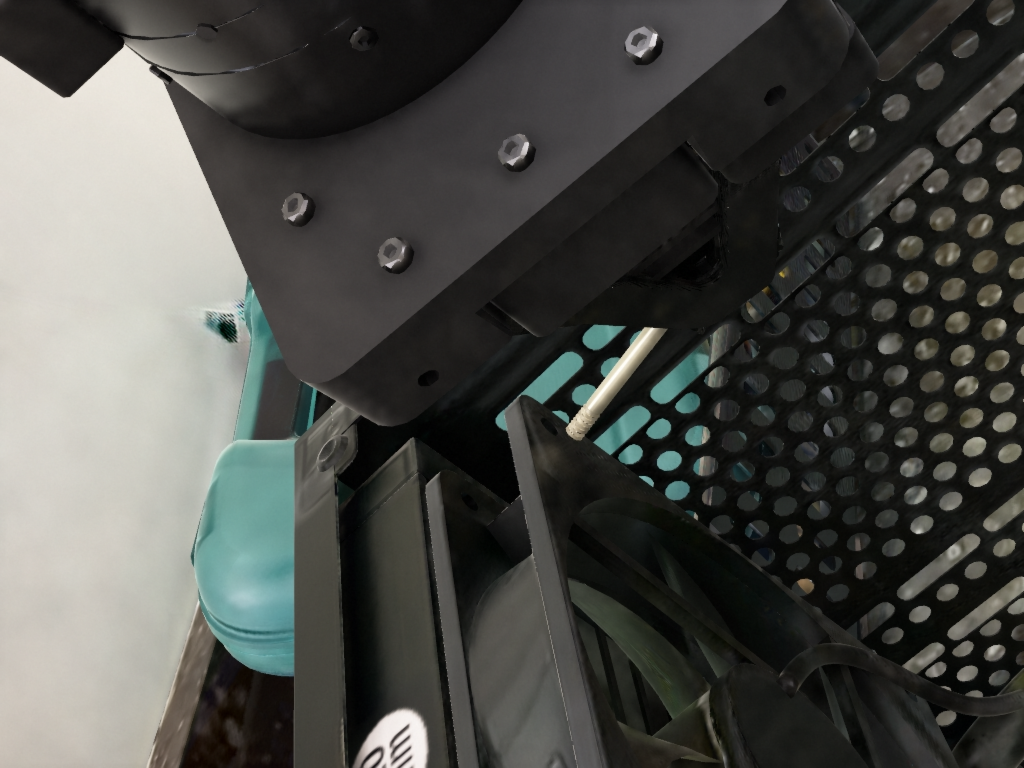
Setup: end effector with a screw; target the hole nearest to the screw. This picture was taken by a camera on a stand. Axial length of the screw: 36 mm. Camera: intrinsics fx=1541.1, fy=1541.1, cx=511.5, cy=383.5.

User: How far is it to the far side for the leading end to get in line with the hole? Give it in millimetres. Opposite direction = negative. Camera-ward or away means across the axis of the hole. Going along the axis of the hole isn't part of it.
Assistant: 2.0

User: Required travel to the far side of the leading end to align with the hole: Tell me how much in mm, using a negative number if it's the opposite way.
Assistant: 2.0

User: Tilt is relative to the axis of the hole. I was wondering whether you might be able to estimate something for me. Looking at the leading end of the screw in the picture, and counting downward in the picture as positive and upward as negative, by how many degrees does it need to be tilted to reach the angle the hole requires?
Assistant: -9°

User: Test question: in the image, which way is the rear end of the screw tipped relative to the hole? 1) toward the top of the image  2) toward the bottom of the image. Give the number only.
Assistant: 1

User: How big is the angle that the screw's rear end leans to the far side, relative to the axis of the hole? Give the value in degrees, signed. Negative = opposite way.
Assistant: -12

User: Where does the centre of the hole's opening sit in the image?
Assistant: [549, 426]

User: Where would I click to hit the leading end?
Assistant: [572, 435]

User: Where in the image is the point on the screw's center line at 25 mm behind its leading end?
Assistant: [653, 331]

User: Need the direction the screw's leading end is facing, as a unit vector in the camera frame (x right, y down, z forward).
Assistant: [-0.52, 0.71, 0.48]

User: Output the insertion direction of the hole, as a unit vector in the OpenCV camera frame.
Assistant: [-0.69, 0.65, 0.30]

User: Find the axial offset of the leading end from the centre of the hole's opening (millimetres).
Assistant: 2.8 mm

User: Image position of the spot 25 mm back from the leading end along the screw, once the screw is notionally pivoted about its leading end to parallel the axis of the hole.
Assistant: [676, 340]
